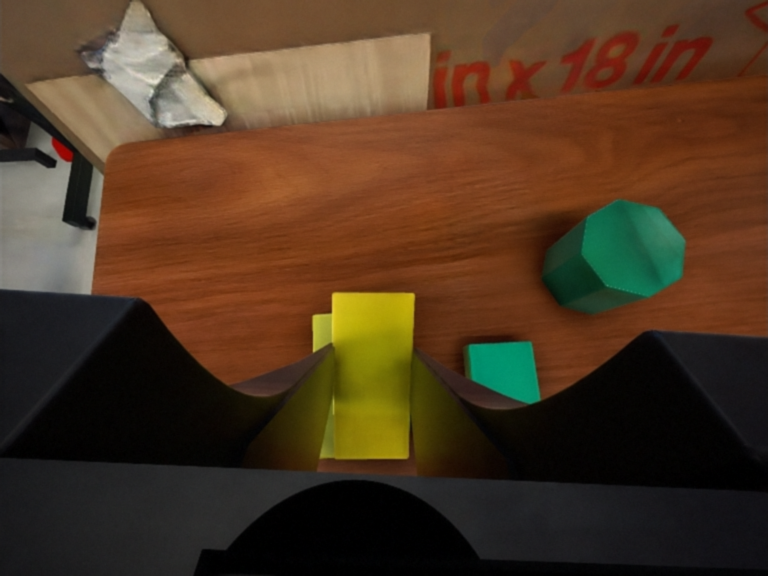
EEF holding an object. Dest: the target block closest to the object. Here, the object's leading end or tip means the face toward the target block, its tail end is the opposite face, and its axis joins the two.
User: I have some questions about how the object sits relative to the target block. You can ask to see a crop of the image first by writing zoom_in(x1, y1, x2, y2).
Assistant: zoom_in(180, 220, 460, 500)
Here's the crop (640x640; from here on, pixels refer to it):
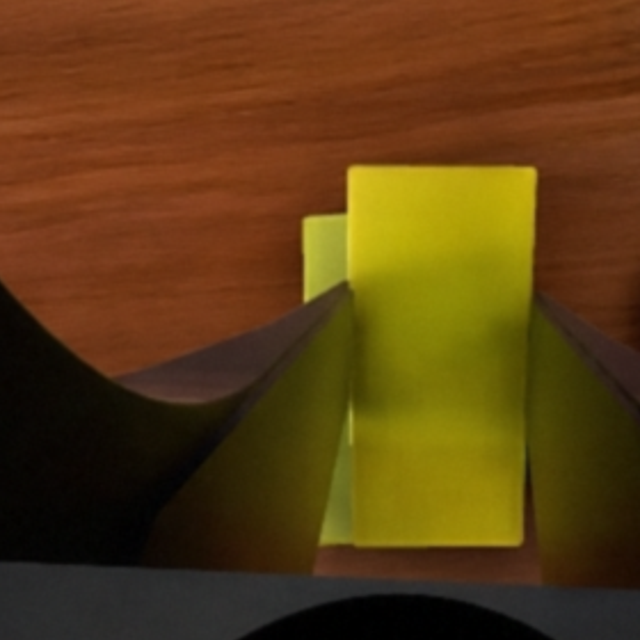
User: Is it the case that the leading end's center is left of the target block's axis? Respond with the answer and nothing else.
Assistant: No
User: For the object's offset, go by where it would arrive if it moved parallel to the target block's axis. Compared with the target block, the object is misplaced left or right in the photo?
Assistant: Right
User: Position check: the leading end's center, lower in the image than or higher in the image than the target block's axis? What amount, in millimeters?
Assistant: 1 mm higher
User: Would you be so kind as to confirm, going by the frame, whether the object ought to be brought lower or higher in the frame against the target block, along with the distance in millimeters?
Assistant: Lower, 1 mm
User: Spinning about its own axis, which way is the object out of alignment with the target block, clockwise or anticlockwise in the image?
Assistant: It's out clockwise.
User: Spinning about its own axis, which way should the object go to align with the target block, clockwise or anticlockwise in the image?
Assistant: It should go anticlockwise.
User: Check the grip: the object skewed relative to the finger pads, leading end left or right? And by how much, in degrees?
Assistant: 0.6° right
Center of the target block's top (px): (380, 368)
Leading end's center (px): (440, 362)
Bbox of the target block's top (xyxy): [300, 204, 468, 548]
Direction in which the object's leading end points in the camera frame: [-0.04, 0.25, 0.97]
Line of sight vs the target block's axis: 8.1°
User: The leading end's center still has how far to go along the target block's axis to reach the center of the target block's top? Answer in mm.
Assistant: Hard to tell from nearly end-on: roughly 0 to 16 mm. A look from the side would settle it.
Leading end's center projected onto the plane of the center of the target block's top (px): (443, 362)
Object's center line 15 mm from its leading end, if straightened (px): (434, 363)
